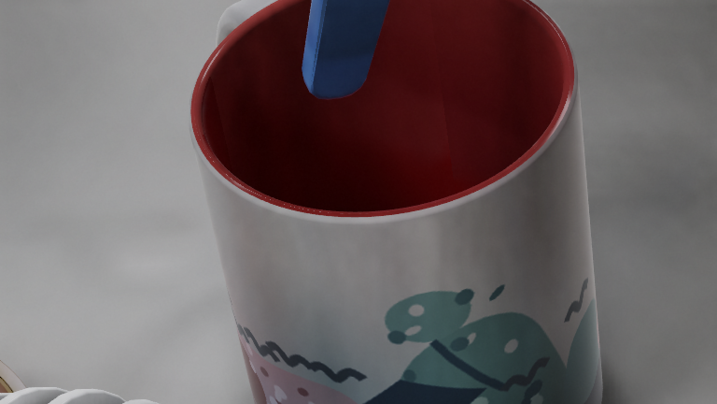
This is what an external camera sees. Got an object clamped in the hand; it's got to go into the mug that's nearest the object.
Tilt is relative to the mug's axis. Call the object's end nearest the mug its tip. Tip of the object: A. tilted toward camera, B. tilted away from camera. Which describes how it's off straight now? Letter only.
B
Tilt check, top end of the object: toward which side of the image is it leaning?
Right
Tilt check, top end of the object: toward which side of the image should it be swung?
Left
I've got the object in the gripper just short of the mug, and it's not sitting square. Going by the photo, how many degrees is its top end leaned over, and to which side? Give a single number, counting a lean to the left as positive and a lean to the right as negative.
-17°
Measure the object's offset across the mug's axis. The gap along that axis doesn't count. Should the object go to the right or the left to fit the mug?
It should go to the right.
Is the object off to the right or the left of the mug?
It's off to the left.
